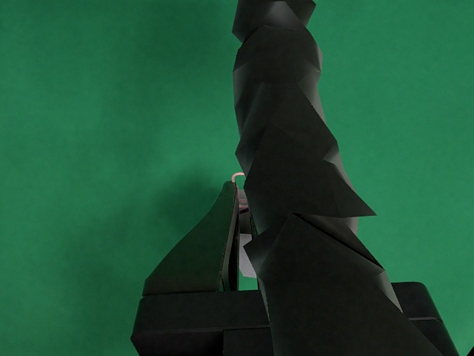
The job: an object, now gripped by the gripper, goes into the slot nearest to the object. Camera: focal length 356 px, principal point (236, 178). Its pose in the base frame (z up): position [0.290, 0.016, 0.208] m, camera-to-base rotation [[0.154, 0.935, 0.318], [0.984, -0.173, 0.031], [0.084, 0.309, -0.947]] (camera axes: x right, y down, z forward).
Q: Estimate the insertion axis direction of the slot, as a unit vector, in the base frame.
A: [0.91, 0.17, -0.36]
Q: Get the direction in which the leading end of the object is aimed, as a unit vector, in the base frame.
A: [0.81, 0.00, -0.59]
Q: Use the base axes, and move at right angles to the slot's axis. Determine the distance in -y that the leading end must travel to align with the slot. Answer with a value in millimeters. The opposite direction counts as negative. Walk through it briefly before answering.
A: Move right ≈ -0.1 mm, along [-0.21, 0.98, -0.05]
Move away from the camera ≈ -1.6 mm, along [-0.35, -0.12, -0.93]
y: -0.1 × 0.98 + -1.6 × -0.12 = 0.1 mm
Final answer: -0.1
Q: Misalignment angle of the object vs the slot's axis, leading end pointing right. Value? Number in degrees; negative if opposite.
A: -8
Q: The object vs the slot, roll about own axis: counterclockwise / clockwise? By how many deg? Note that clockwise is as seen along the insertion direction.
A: clockwise, 14°
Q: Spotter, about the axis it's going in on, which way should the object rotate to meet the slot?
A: Counterclockwise
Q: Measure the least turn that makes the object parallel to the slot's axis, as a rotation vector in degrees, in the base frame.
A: [6, -14, 8]
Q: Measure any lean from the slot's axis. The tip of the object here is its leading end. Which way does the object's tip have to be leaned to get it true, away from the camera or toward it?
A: Toward
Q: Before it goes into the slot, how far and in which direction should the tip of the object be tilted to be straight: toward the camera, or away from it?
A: 16° toward the camera
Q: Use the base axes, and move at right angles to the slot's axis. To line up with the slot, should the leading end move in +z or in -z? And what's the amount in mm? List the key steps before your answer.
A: Move right ≈ -0.1 mm, along [-0.21, 0.98, -0.05]
Move away from the camera ≈ -1.6 mm, along [-0.35, -0.12, -0.93]
z: -0.1 × -0.05 + -1.6 × -0.93 = 1.5 mm
Final answer: +z, 1.5 mm
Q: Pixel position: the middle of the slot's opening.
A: (245, 210)
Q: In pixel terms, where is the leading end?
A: (244, 207)
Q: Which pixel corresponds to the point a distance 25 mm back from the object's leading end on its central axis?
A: (241, 177)
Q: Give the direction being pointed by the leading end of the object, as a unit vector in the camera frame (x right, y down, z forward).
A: [0.07, 0.58, 0.81]
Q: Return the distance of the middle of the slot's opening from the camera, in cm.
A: 17.1 cm
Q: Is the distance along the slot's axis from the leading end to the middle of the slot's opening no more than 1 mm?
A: yes
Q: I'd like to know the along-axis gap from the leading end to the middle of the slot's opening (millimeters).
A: 0.6 mm
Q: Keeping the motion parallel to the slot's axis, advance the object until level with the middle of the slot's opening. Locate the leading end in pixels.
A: (245, 208)
